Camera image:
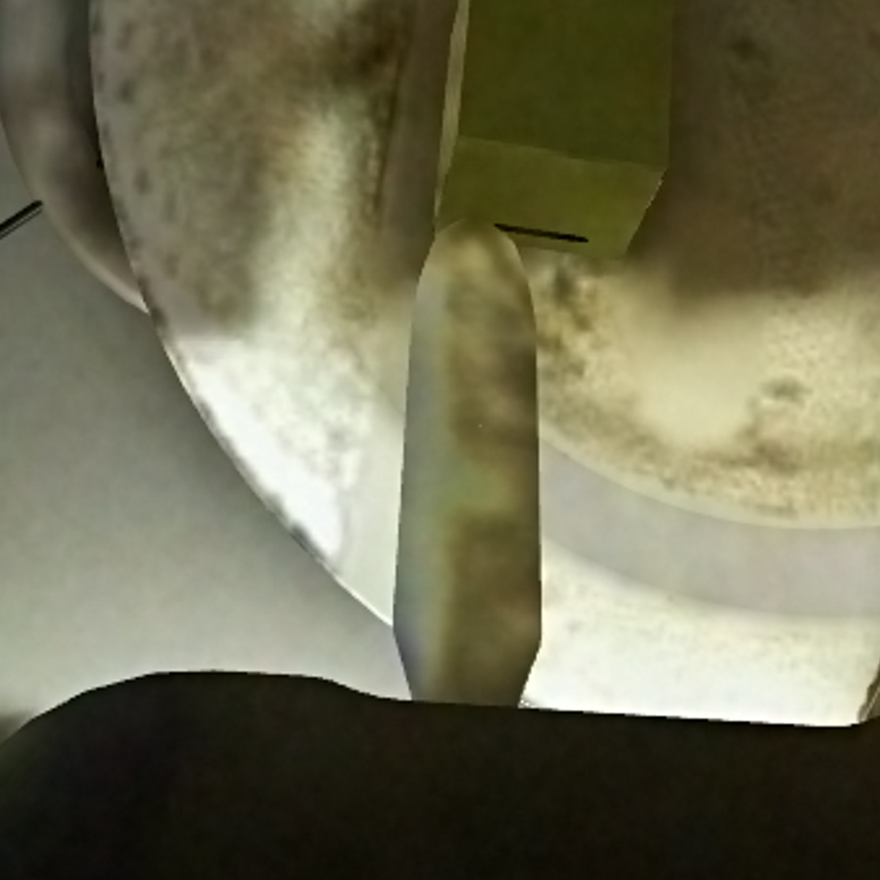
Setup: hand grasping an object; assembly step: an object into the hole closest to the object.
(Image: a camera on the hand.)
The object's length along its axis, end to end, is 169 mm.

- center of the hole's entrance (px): (533, 232)
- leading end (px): (477, 220)
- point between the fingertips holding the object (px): (450, 765)

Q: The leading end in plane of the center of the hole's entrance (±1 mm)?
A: no
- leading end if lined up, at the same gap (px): (529, 289)
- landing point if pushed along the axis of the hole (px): (482, 159)

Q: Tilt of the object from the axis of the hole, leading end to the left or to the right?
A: left

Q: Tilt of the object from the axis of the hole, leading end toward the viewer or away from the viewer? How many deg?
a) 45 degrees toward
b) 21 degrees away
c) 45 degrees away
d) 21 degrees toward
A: b

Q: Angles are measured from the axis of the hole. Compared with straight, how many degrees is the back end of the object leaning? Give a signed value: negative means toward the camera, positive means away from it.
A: -21°

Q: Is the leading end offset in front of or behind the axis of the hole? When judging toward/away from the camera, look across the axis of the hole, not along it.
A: in front

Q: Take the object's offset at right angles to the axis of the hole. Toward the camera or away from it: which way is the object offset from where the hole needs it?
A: Toward
